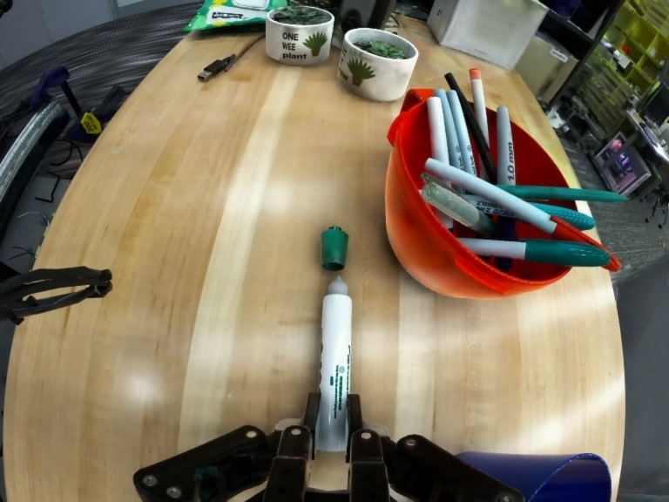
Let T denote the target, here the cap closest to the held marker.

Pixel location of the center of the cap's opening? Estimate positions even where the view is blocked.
[333, 266]

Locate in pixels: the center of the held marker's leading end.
[338, 275]

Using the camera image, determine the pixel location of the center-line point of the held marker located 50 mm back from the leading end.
[335, 354]

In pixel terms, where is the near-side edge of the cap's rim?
[333, 262]

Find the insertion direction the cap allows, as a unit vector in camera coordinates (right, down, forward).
[0.04, -0.90, 0.43]

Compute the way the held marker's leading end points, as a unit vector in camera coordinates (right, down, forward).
[0.04, -0.90, 0.44]

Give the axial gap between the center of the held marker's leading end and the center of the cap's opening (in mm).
6 mm

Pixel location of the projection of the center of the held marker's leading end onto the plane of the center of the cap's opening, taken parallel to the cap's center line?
[338, 266]

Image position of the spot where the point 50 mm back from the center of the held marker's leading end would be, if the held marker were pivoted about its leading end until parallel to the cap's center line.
[335, 355]

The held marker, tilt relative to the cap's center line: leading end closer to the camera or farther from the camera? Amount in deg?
farther, 1°

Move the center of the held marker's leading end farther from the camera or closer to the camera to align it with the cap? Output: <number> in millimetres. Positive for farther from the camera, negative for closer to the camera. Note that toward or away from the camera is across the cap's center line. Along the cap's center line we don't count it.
0

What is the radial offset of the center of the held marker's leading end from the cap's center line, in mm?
4 mm
